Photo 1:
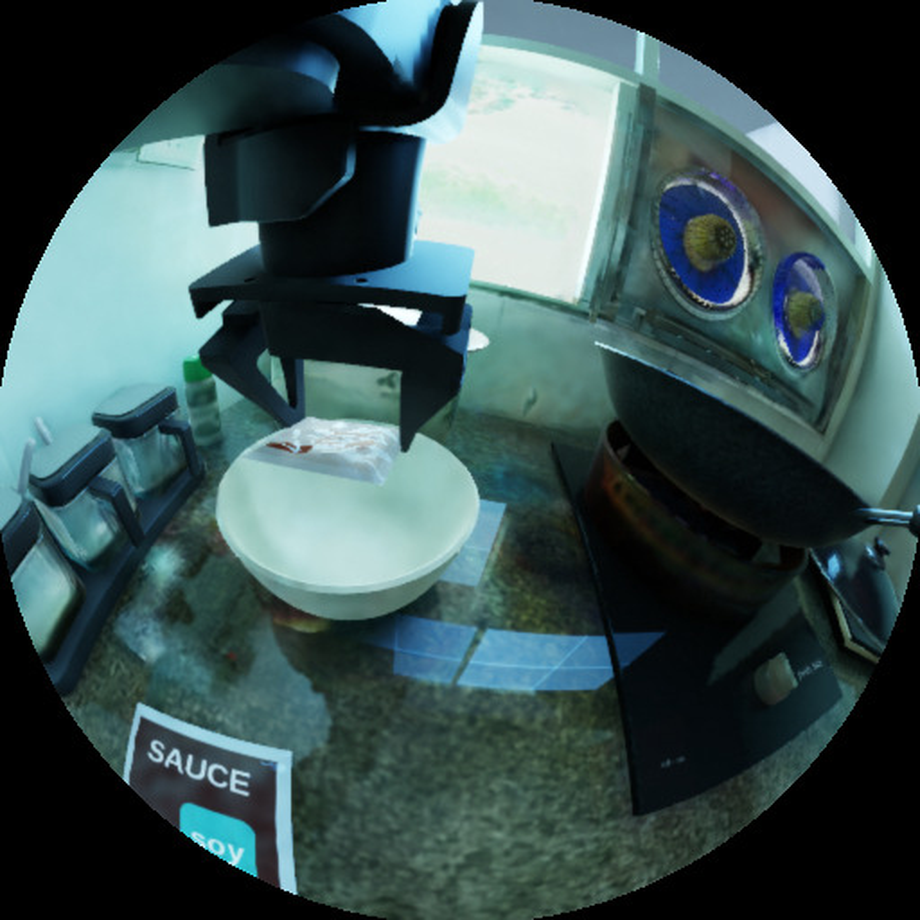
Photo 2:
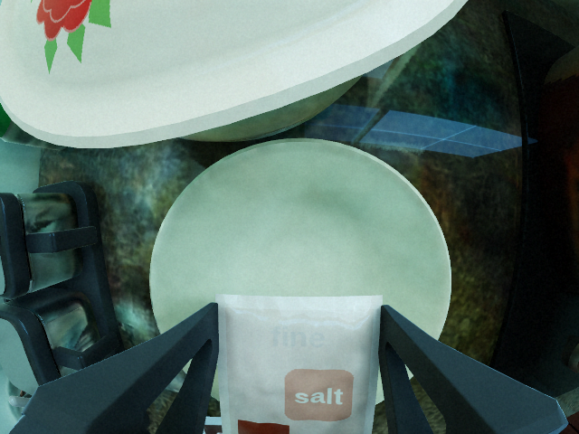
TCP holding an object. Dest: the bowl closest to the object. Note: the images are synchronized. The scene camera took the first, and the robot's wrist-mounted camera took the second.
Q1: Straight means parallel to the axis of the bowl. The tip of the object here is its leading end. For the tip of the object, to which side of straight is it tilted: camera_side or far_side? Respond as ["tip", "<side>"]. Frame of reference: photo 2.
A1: ["tip", "far_side"]
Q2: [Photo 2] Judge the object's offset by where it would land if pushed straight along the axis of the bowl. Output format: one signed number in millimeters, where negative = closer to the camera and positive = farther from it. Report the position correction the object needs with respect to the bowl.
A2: -20
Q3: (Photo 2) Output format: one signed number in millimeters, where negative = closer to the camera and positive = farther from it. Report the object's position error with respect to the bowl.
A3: 20
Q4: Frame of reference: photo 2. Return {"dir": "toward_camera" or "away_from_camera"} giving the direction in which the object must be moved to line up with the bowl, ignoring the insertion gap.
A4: {"dir": "toward_camera"}
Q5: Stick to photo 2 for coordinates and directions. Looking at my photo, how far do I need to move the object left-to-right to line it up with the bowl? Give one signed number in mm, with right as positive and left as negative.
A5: -1 mm
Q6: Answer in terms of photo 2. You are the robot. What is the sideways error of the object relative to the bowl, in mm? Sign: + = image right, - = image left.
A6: +1 mm
